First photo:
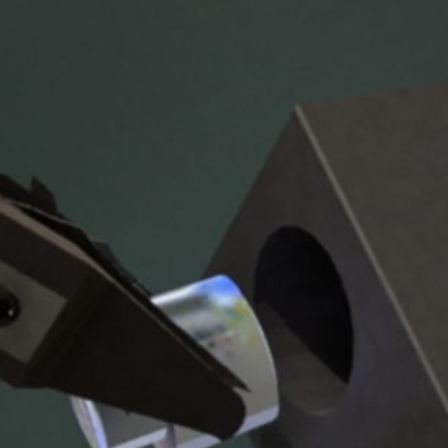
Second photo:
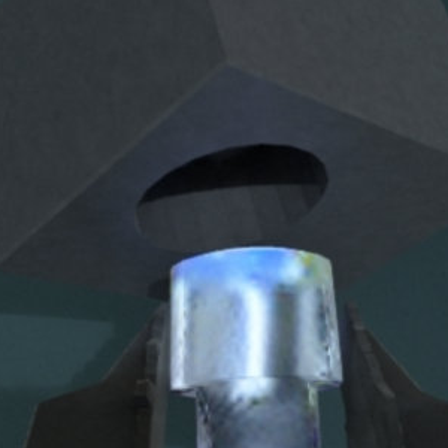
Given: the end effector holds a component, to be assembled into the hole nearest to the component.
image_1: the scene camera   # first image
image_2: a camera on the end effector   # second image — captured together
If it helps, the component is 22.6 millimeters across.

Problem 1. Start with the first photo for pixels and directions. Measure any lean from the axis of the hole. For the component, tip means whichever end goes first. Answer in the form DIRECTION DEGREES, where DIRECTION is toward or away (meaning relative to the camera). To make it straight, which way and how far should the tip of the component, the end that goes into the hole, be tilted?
away 15
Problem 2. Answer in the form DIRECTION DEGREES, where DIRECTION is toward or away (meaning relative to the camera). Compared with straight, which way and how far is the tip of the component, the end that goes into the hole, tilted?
toward 15
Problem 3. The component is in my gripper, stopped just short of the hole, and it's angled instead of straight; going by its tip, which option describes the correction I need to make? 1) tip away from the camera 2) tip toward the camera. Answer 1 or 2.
1
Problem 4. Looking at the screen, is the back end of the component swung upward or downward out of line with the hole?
downward
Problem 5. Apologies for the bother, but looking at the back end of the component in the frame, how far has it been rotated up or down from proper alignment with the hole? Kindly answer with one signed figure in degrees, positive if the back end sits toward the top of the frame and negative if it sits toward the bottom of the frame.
-9°
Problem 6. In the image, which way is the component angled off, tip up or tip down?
Tip up
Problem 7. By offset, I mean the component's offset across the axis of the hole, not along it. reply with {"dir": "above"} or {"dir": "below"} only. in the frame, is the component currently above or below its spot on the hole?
{"dir": "below"}
